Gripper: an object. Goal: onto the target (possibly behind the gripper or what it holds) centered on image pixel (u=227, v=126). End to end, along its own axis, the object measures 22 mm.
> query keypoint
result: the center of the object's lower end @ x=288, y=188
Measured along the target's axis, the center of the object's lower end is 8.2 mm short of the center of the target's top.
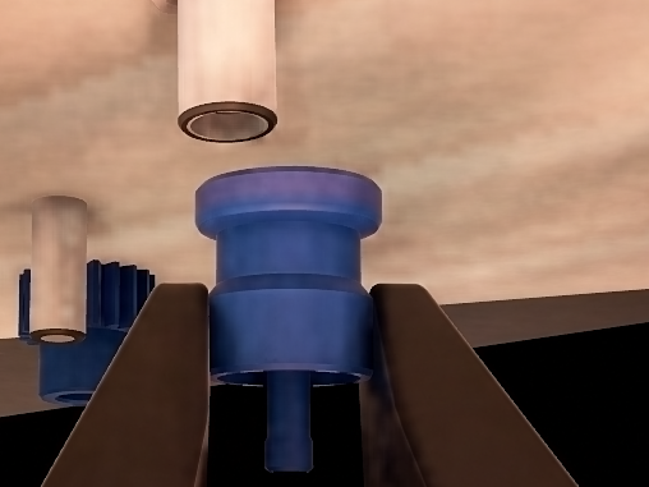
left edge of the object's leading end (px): x=195, y=188
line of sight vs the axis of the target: 69°
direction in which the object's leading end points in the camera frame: [0.01, -0.99, 0.14]
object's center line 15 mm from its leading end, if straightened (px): x=292, y=379
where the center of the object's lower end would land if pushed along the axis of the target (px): x=285, y=89

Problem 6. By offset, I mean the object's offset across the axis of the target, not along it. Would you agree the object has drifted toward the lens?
Yes

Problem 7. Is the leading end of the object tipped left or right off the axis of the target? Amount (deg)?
1° right

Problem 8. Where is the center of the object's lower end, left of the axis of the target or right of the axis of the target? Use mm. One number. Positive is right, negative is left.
+4.8

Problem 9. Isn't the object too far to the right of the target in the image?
Yes

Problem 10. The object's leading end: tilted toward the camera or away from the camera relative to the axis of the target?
toward
